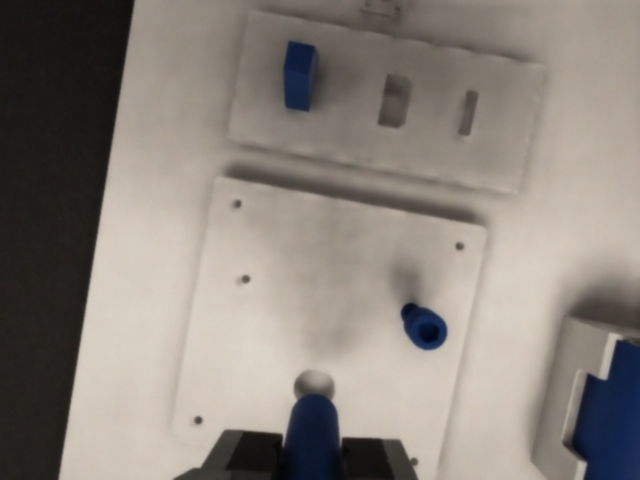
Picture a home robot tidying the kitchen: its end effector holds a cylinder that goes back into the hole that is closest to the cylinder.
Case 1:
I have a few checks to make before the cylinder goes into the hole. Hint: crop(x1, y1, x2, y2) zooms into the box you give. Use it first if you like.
crop(230, 310, 400, 480)
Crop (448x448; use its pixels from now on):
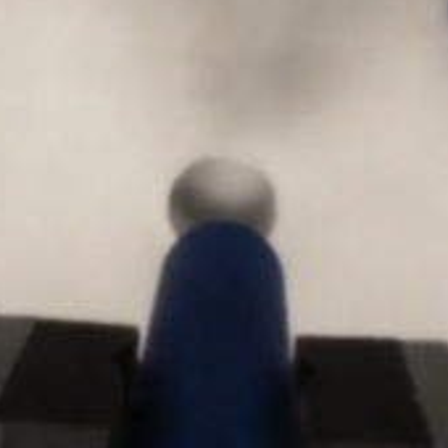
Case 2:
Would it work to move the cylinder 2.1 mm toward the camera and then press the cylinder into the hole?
Not yet. That move goes the wrong way. Tilt the cylinder's rear end 7° away from the camera, pivoting on its leading end. Shift the cylinder 2.1 mm away from the camera. Then slide it straight in.
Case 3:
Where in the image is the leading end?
(222, 284)
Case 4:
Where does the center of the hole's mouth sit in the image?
(222, 207)
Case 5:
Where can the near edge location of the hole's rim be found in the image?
(224, 154)
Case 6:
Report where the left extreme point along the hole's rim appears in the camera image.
(167, 205)
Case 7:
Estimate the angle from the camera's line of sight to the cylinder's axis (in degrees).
27°
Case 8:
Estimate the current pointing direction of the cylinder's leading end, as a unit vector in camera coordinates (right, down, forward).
[0.02, 0.08, 1.00]
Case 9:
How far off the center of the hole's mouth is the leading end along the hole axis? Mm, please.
21.3 mm
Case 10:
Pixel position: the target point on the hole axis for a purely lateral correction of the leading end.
(217, 299)
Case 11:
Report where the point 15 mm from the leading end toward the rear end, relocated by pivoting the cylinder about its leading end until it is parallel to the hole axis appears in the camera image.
(218, 374)
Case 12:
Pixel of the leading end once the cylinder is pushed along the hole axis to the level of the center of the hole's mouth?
(226, 194)
